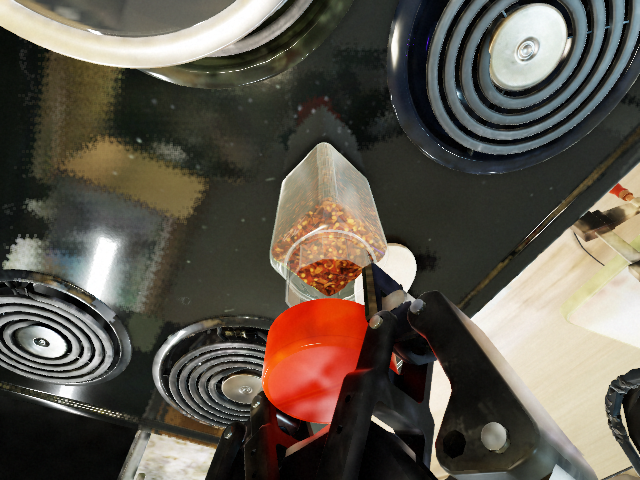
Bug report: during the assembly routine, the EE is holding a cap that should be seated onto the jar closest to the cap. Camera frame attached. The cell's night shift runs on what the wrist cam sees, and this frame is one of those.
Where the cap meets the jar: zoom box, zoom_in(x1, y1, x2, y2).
zoom_in(180, 200, 400, 420)
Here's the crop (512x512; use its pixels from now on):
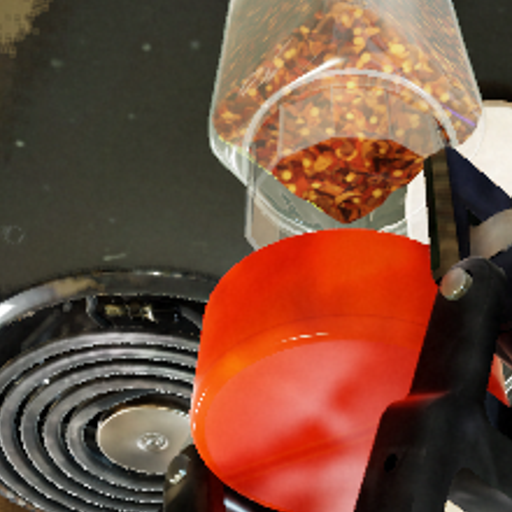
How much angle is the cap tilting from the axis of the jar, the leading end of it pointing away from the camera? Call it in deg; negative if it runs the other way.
0
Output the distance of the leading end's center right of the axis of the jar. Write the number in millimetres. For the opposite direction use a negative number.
-2.5
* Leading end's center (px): (347, 335)
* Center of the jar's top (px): (353, 219)
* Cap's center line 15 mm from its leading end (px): (349, 401)
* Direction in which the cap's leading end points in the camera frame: [0.01, -0.56, 0.83]
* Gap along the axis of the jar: 32.9 mm
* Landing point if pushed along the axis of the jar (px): (342, 220)
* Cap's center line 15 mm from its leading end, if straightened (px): (350, 400)
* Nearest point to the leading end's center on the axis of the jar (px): (360, 334)
